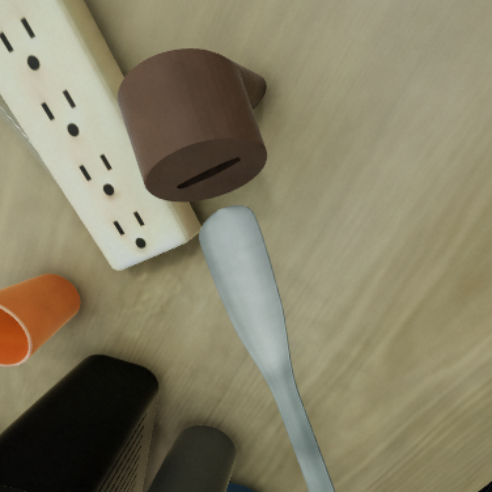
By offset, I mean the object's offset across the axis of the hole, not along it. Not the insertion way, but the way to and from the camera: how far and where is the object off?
4.1 mm too close to the camera
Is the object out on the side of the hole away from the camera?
No
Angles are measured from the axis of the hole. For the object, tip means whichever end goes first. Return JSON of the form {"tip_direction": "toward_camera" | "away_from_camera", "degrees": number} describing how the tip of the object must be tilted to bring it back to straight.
{"tip_direction": "toward_camera", "degrees": 2}
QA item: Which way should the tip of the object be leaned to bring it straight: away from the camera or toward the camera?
The tip should be leaned 2° toward the camera.
